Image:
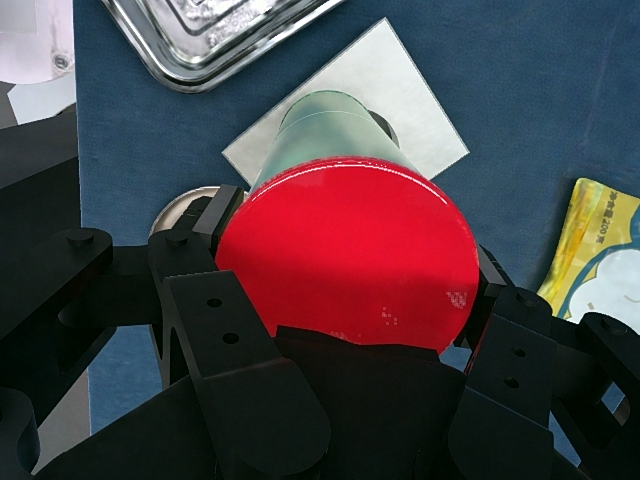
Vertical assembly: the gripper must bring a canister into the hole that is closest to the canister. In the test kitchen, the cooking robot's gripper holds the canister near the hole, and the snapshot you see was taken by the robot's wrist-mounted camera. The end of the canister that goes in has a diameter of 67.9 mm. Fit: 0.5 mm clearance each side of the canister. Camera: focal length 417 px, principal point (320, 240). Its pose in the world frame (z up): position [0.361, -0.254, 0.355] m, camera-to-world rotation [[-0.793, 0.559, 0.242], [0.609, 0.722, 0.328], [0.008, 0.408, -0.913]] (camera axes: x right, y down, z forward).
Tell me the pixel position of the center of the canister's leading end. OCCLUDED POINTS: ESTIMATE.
(327, 141)
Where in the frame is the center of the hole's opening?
(353, 156)
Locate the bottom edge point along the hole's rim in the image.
(351, 200)
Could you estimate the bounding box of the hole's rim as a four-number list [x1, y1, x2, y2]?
[306, 108, 399, 200]
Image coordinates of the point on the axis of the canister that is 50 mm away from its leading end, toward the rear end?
(329, 158)
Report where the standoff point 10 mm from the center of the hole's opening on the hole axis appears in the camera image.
(354, 159)
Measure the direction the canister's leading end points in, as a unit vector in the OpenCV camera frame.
[-0.01, -0.41, 0.91]
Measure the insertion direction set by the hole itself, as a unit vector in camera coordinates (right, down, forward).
[-0.01, -0.41, 0.91]
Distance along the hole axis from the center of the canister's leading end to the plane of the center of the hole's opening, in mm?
Hard to tell when looking along the axis: about 0 to 25 mm. A side view would help.
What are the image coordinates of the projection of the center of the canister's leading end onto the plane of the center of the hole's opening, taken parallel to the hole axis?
(326, 137)
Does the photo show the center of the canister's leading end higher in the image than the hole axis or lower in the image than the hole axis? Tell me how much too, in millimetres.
Higher, 13.8 mm
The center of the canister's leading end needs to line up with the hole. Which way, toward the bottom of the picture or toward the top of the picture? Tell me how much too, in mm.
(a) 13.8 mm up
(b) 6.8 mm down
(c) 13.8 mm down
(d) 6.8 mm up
c
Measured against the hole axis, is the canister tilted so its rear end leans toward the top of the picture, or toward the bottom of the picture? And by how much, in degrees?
0 degrees
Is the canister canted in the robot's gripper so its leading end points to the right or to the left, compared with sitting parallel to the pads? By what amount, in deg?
Left, 1 degree
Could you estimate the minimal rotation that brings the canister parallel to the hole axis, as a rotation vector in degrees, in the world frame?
[0, 0, 0]
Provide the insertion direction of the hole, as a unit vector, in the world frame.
[0.00, 0.00, -1.00]
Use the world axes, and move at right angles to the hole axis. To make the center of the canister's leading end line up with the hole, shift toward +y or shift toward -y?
+y
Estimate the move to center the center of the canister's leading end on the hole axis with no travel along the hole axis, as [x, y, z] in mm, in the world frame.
[-7.1, 22.8, 0.0]
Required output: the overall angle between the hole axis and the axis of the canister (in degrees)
0 degrees
